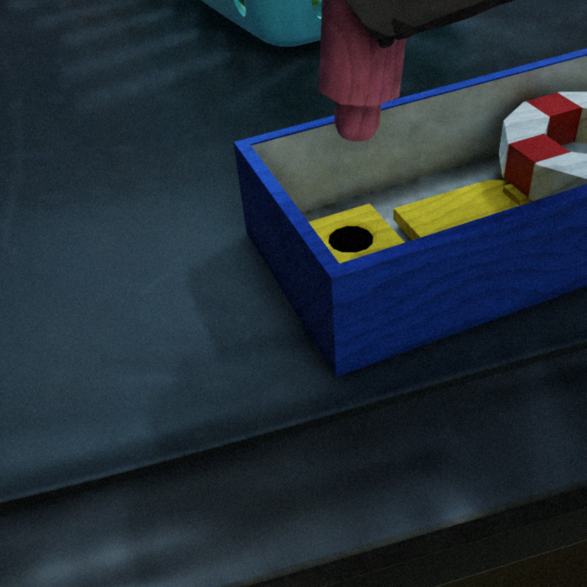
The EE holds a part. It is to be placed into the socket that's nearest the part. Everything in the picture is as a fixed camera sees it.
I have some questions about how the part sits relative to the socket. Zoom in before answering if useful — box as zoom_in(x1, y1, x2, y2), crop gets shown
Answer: zoom_in(180, 0, 540, 360)
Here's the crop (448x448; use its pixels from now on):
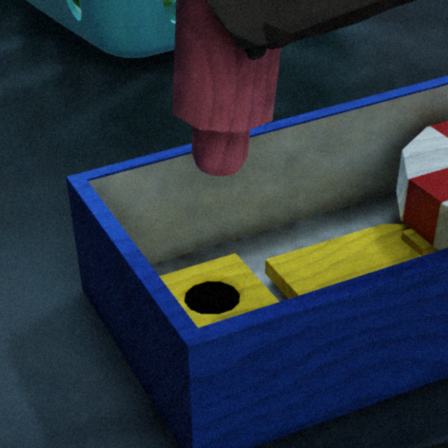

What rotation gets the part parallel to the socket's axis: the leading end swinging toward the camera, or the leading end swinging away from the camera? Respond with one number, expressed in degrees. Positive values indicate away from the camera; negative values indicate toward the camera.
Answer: 0

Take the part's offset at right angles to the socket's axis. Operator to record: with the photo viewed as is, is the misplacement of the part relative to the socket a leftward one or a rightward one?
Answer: Rightward

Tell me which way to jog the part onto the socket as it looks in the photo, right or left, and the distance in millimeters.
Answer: Left, 1.7 millimeters

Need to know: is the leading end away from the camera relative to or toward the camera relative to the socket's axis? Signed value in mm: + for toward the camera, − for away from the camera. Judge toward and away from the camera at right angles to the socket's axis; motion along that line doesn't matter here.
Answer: +0.3

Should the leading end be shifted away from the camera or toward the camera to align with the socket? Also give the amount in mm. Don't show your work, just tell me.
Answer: away, 0.3 mm

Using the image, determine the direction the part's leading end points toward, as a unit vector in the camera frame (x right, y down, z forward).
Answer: [-0.01, 0.74, 0.67]

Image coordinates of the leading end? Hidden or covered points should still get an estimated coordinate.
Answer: (218, 166)

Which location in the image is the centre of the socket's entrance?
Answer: (212, 293)

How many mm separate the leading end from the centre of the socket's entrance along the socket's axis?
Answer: 29.2 mm

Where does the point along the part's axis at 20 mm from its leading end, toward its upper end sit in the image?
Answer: (227, 58)

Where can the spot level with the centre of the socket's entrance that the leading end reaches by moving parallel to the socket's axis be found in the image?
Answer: (220, 294)
